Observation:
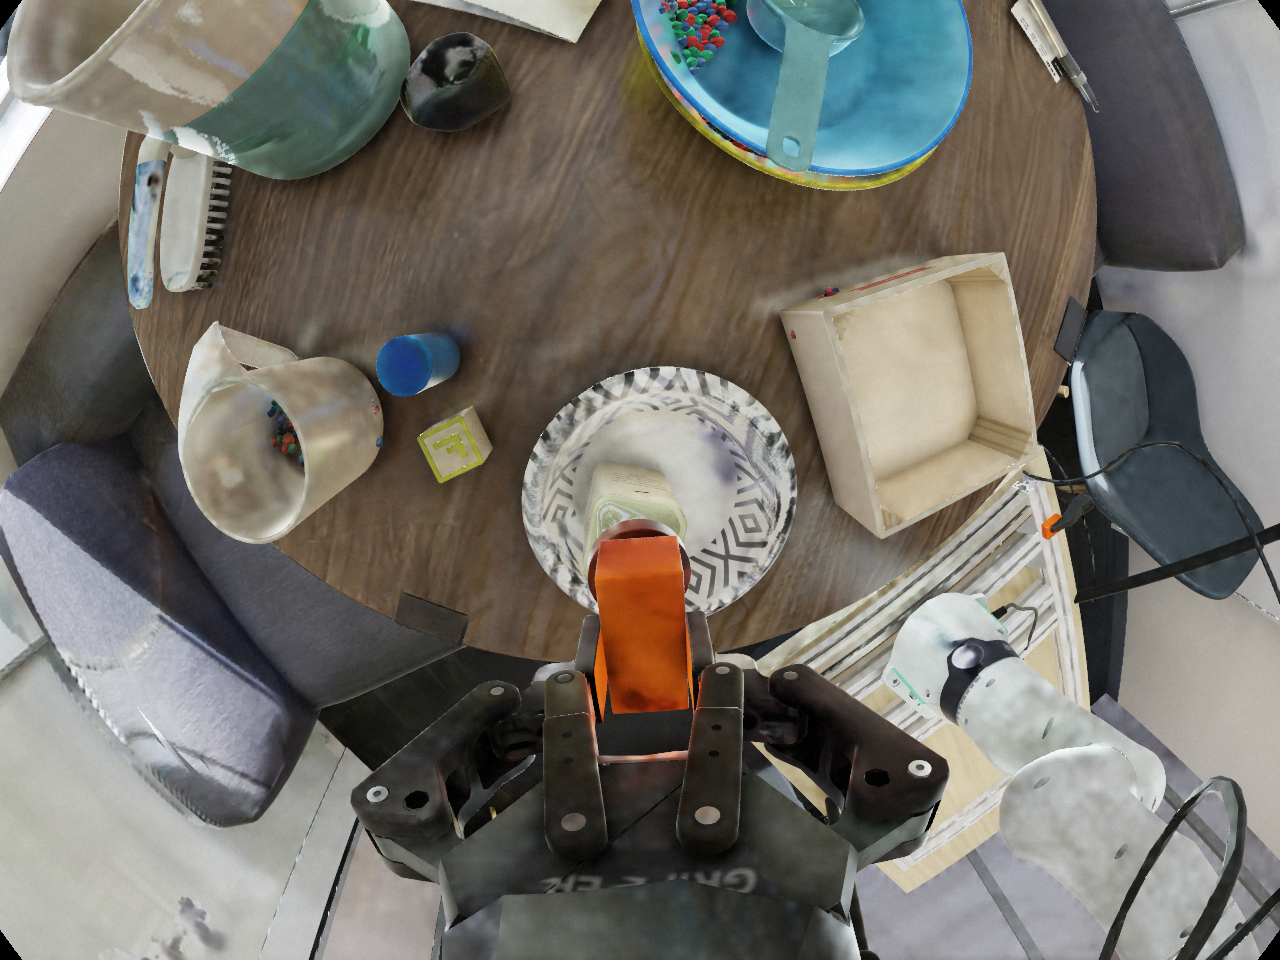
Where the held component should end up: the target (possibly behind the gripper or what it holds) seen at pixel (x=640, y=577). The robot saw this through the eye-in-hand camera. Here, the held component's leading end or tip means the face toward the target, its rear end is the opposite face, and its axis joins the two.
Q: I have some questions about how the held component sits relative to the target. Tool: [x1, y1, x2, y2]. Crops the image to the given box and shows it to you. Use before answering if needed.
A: [470, 440, 740, 710]
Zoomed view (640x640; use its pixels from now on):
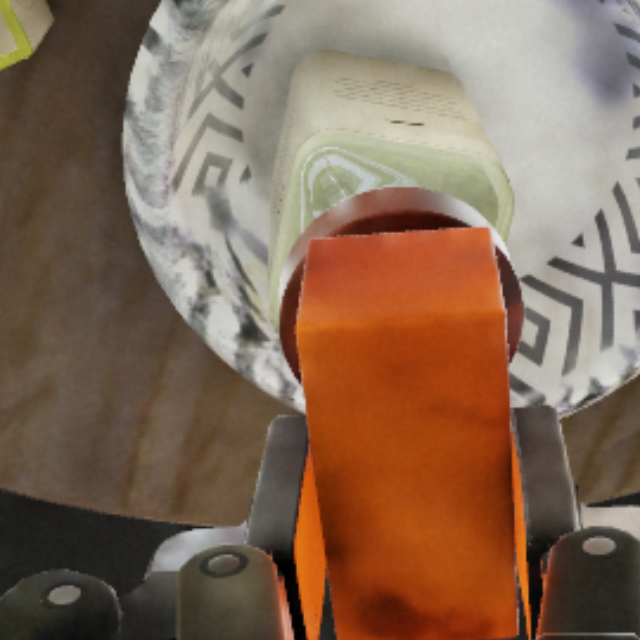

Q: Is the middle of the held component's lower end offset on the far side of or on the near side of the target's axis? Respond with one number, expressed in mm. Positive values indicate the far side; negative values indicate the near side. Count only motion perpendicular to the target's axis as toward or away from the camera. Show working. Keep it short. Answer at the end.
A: Leading end at (412, 393), target at (403, 325)
Gap along the axis ≈ 18.4 mm
Pushed straight on, it lands at (401, 341)
Its miss has a component of 15.3 px to the far side
Scale that way ≈ 4.98 px/mm
Offset = 15.3 / 4.98 = 3.1 mm
Final answer: +3.1

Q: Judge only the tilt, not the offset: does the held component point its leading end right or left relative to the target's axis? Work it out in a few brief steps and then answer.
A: Leading end at (412, 393)
20 mm back along its center line: (414, 462)
If it were straight, that would be at (426, 460)
The difference has a component of 12.1 px left
At about 6.68 px/mm, that's 12.1 / 6.68 = 1.8 mm
Its rear end leans asin(1.8 / 20) = 5° that way, so its leading end points right
Final answer: Right

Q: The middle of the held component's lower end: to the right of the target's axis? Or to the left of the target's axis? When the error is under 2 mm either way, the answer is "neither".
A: neither

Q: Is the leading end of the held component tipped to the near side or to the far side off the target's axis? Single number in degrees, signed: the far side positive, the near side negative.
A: 0

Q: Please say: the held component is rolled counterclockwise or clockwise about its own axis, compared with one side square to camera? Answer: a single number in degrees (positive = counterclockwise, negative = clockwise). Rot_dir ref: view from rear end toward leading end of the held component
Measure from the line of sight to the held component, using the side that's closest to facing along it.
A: +3

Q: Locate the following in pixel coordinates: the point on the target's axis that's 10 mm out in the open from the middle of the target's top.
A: (409, 352)

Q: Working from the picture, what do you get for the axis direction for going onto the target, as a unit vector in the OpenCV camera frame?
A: [-0.10, -0.29, 0.95]

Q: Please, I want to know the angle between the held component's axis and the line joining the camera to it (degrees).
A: 32°

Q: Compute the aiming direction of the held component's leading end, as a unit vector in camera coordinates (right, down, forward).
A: [-0.01, -0.31, 0.95]
